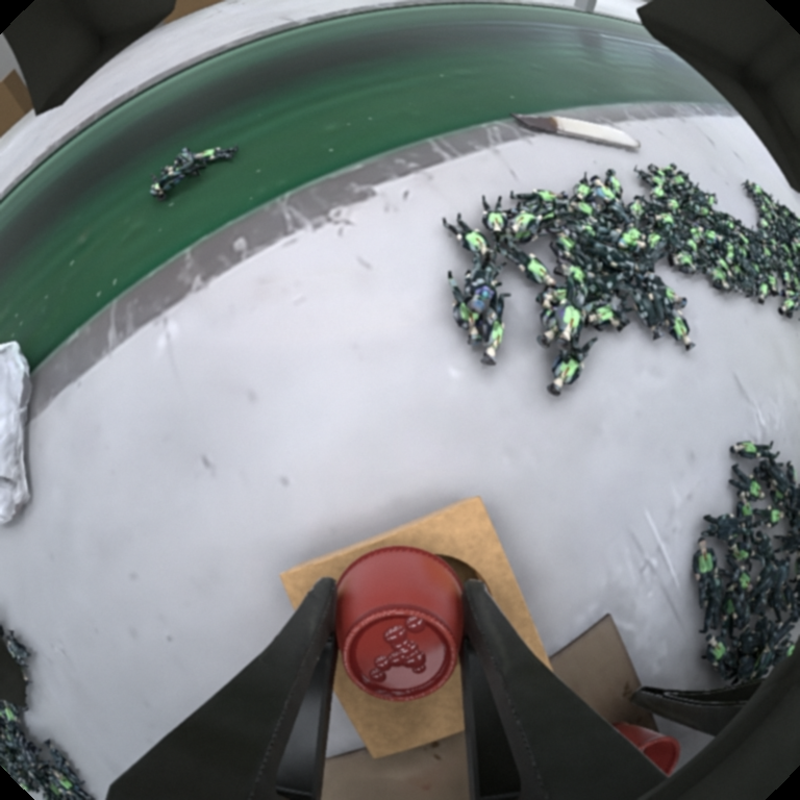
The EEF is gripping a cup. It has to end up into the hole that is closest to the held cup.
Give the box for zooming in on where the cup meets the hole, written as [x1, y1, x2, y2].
[250, 410, 570, 730]
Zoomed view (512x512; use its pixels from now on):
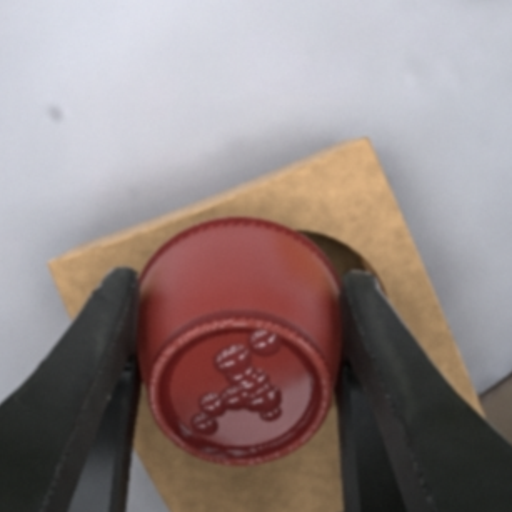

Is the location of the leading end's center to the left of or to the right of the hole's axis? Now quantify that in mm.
Left, 8.6 mm

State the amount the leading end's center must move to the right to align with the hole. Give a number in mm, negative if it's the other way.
+8.6

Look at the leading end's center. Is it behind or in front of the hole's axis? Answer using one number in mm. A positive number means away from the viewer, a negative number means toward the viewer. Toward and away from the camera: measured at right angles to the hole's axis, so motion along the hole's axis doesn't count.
-6.1

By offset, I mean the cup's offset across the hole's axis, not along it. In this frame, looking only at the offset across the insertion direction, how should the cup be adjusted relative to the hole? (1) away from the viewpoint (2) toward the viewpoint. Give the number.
1

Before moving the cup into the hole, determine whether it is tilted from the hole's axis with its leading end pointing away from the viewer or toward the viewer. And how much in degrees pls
Toward, 6°

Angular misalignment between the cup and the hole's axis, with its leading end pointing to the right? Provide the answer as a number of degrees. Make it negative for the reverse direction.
+1
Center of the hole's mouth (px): (288, 328)
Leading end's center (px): (238, 315)
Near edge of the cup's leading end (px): (219, 217)
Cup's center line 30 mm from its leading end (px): (239, 392)
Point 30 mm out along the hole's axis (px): (307, 384)
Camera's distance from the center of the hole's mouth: 12.1 cm
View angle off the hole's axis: 18°
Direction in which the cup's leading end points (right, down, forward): [-0.01, 0.17, 0.99]
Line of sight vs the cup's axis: 22°
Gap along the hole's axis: 5.4 mm
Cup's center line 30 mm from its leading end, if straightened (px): (241, 371)
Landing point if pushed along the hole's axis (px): (238, 307)
